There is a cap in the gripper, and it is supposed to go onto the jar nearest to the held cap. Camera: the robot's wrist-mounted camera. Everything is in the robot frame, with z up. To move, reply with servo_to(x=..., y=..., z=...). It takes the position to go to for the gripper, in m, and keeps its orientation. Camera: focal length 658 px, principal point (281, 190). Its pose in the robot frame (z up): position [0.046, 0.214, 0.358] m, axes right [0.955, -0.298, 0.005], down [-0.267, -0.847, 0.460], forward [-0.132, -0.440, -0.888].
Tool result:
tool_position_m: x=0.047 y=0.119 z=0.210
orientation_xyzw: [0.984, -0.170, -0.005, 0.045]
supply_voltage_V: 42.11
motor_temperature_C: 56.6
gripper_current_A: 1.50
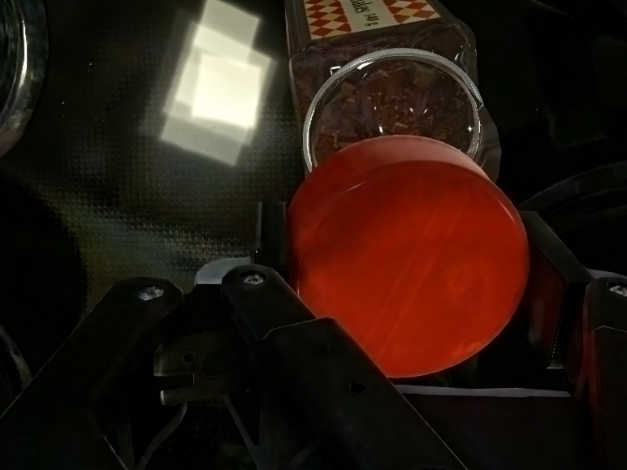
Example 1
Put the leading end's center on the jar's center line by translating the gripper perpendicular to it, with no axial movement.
servo_to(x=0.056, y=0.129, z=0.210)
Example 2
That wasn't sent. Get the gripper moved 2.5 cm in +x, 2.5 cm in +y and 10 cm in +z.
servo_to(x=0.072, y=0.144, z=0.310)
